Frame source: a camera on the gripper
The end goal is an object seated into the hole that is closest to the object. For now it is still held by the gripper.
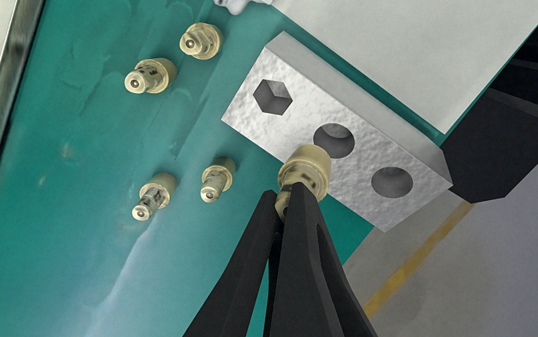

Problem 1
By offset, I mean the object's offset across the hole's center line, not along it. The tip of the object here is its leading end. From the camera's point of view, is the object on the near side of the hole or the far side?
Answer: The near side.

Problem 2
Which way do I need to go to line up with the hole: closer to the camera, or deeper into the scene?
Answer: Deeper into the scene.

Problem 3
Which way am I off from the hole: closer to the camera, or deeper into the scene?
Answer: Closer to the camera.

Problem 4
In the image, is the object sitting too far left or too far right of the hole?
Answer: Left

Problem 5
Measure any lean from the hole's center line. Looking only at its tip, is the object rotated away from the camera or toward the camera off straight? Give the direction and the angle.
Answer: Away from the camera, 8°

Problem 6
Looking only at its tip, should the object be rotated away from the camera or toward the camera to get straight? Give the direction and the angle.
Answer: Toward the camera, 8°
